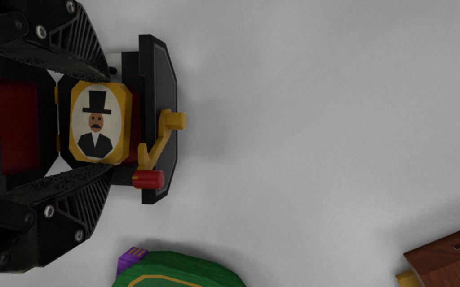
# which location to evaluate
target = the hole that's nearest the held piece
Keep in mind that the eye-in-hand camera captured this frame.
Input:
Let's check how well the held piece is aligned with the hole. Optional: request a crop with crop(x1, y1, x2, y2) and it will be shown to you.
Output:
crop(30, 20, 190, 180)
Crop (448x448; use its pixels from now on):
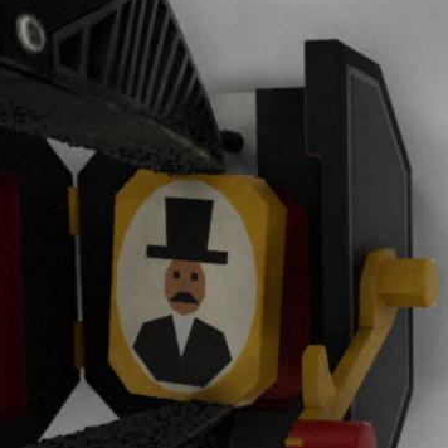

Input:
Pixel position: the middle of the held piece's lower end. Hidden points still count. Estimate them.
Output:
[206, 287]

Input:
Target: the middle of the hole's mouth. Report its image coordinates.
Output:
[226, 297]

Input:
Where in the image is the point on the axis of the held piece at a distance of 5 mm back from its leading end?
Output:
[191, 287]

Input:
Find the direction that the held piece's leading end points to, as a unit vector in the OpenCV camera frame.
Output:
[0.28, -0.06, 0.96]

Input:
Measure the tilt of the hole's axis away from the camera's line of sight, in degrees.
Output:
32

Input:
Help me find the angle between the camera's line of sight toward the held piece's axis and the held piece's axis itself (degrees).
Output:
37

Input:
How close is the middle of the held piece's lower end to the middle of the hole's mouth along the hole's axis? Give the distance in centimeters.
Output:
0.82 cm

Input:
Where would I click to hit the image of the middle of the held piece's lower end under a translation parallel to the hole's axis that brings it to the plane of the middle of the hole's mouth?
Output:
[227, 286]

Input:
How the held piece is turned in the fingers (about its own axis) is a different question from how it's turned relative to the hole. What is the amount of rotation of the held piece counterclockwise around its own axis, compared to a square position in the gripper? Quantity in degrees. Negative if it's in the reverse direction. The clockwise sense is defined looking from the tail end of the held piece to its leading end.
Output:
-6

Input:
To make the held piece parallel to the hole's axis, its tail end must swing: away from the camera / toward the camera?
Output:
Toward

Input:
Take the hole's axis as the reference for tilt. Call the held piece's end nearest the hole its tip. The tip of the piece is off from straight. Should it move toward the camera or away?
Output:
away

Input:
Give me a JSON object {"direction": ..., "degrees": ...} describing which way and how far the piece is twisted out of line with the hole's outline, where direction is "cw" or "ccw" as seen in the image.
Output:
{"direction": "cw", "degrees": 5}

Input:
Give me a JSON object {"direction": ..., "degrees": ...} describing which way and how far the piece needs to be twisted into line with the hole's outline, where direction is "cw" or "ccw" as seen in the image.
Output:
{"direction": "ccw", "degrees": 5}

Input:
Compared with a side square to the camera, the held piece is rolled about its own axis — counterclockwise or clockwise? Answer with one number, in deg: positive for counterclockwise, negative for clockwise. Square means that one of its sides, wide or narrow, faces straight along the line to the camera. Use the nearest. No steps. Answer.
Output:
-5

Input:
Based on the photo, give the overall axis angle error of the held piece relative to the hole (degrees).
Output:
5
